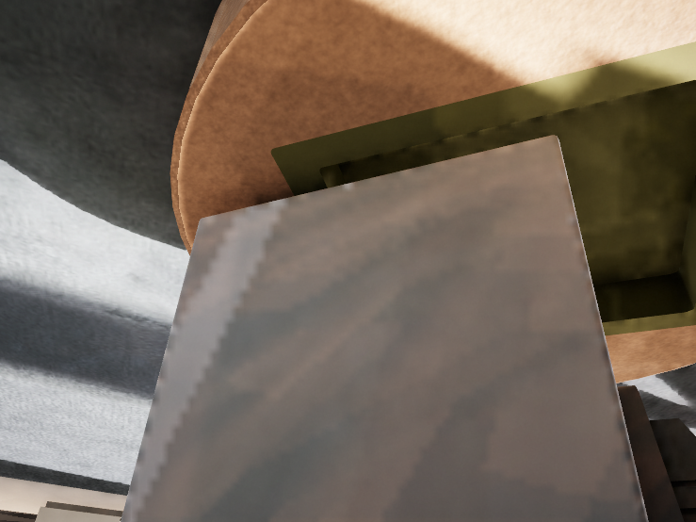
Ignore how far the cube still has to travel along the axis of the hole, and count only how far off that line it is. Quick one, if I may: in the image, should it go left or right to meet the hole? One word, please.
right
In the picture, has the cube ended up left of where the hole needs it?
Yes
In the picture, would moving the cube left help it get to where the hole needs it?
No
